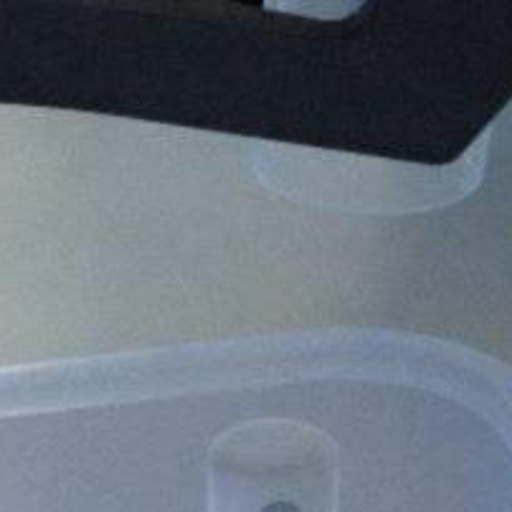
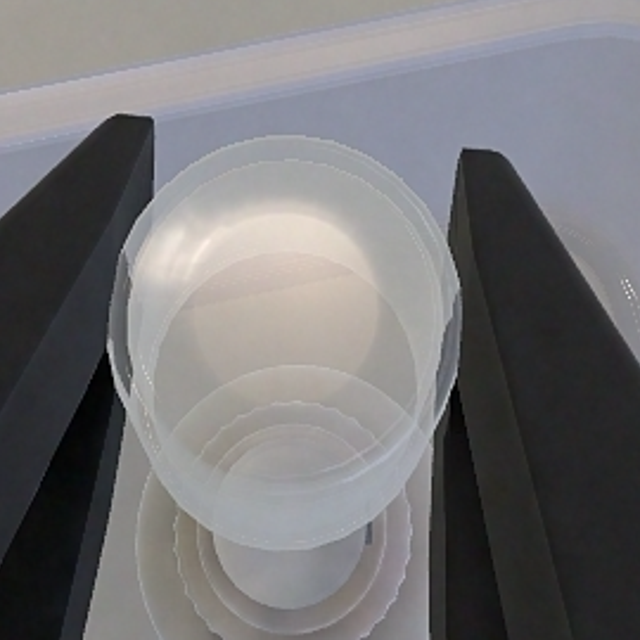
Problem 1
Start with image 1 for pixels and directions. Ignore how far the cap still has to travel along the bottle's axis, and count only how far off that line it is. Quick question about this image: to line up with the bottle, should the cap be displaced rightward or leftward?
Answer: It should be displaced leftward.

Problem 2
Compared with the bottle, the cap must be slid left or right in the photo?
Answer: Left

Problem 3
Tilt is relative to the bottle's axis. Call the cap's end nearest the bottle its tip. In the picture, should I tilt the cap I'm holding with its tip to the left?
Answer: No

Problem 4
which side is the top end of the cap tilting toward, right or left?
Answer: right

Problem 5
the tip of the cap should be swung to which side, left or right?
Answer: right
